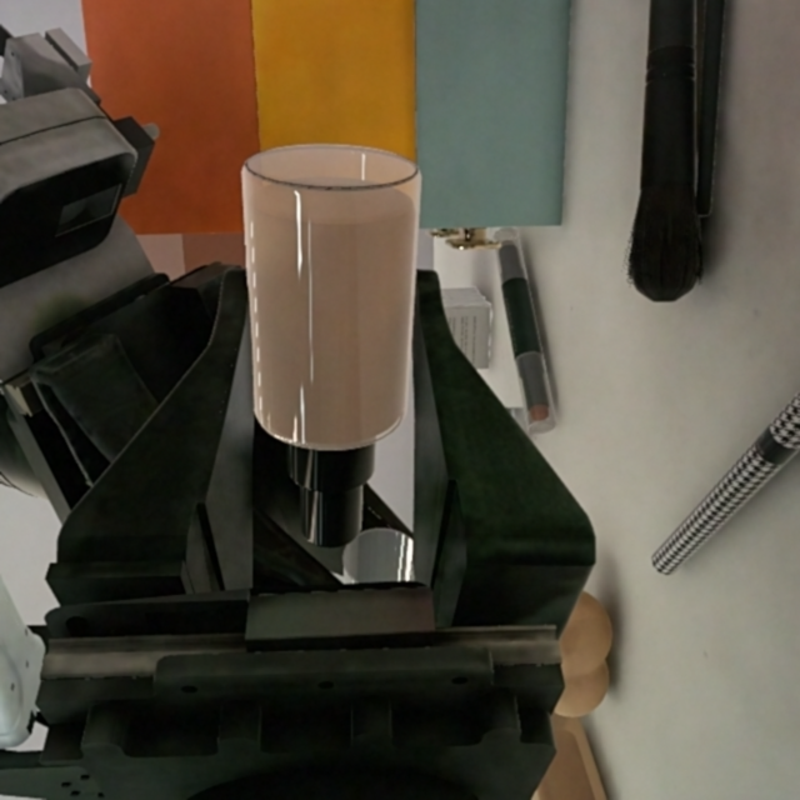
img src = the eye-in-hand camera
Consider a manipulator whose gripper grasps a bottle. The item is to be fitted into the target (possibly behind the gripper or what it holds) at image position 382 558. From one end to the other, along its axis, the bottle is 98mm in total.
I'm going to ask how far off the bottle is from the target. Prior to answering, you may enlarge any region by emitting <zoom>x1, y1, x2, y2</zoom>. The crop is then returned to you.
<zoom>90, 350, 460, 720</zoom>
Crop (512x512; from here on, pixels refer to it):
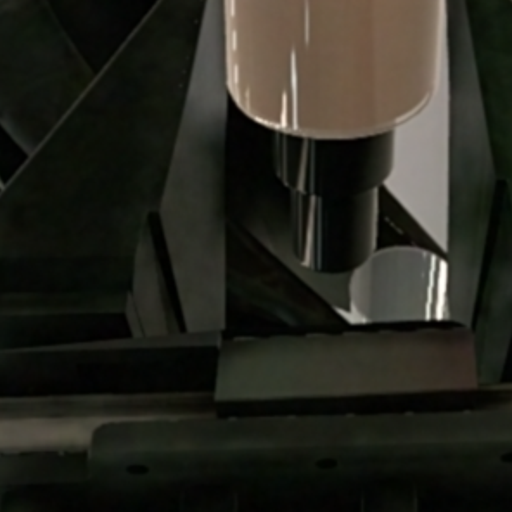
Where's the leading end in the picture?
(333, 249)
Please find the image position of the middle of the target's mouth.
(405, 288)
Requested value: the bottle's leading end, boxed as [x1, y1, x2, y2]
[291, 224, 374, 277]
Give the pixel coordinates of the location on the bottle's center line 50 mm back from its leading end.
(334, 22)
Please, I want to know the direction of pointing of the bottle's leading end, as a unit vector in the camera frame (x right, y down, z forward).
[-0.05, 0.86, 0.50]
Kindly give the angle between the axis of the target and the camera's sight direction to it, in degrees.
39°
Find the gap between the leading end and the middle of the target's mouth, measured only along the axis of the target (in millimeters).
12 mm
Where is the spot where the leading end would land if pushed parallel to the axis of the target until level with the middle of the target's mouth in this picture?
(332, 290)
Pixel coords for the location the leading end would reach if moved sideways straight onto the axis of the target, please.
(409, 247)
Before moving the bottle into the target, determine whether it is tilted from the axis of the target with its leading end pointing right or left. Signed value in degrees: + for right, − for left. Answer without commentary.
2
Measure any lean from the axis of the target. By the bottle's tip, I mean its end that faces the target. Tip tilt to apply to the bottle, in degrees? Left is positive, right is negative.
+2°
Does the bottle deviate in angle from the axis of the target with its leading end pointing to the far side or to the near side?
Near side
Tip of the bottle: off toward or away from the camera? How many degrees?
Toward, 9°
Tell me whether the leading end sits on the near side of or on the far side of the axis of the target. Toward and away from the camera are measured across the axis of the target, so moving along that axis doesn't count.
Near side
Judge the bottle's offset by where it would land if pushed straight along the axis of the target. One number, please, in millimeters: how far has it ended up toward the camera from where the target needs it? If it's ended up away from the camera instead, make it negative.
+2 mm
